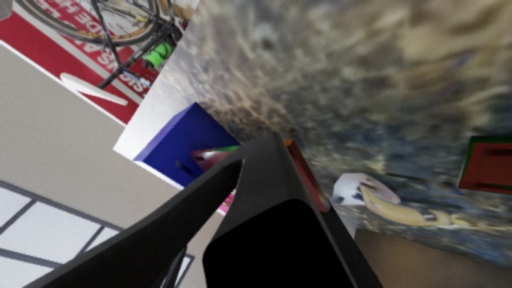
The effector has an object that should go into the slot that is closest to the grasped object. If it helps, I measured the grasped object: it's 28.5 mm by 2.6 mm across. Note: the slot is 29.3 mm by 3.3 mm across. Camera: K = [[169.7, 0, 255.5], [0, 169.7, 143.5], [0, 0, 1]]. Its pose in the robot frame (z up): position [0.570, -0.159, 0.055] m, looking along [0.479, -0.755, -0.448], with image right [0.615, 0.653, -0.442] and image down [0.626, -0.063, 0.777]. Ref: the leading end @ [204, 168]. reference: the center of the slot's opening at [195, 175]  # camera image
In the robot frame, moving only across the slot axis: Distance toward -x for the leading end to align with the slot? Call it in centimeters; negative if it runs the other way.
+0.24

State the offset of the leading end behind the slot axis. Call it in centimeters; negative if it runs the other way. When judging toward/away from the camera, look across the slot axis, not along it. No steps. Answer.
+0.49

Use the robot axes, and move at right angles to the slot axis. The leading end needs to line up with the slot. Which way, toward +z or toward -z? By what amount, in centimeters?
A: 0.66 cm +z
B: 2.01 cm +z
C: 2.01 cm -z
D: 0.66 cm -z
A

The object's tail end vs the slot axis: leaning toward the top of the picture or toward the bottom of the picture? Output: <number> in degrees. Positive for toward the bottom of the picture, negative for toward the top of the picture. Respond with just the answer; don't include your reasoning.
0
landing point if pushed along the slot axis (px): [203, 168]
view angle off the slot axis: 22 degrees

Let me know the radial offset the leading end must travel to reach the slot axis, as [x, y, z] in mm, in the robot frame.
[-2.4, 0.0, 6.6]
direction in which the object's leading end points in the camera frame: [-0.63, 0.07, 0.77]
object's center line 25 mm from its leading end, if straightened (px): [223, 170]

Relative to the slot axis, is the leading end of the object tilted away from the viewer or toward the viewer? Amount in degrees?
1 degree away

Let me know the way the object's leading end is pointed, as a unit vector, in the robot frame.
[0.02, -1.00, -0.01]
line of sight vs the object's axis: 23 degrees
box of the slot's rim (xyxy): [173, 159, 213, 188]

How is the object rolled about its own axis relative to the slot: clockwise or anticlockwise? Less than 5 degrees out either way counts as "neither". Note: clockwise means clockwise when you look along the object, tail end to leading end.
clockwise

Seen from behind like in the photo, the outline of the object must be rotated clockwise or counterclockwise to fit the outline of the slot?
counterclockwise
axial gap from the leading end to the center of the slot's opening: 0.10 cm

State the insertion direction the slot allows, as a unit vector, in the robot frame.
[0.00, -1.00, 0.00]
